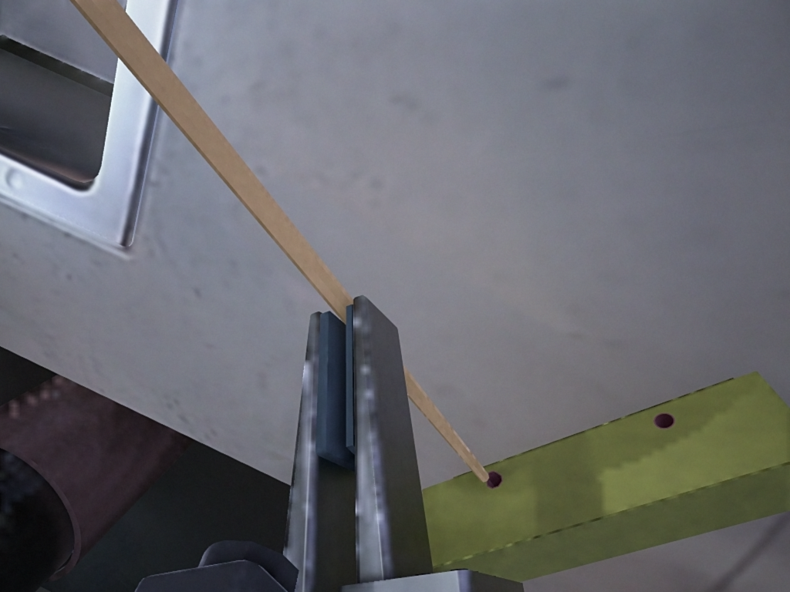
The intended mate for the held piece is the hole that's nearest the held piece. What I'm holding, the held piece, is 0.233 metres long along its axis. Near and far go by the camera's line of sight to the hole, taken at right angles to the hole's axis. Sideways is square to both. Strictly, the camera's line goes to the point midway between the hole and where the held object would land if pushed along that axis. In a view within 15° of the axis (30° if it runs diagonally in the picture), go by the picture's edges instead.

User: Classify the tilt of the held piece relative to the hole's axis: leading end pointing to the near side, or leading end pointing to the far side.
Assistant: far side

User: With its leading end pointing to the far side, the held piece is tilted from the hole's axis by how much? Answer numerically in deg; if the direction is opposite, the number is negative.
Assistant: +9

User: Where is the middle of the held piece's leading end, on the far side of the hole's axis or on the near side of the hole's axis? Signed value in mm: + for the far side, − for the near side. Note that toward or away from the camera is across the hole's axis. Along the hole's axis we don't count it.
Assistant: -0.8

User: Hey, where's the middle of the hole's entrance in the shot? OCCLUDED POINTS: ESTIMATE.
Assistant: (494, 479)

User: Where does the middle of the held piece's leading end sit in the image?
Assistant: (484, 476)

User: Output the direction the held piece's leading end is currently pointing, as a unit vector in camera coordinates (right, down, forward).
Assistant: [0.47, 0.67, 0.58]

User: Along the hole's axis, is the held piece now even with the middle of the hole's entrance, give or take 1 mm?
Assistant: no

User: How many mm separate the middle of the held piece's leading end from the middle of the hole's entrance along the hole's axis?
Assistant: 6.4 mm

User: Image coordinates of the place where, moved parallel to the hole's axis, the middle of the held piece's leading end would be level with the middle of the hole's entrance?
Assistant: (490, 484)

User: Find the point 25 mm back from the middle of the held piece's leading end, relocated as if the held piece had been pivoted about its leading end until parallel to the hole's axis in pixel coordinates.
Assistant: (457, 443)
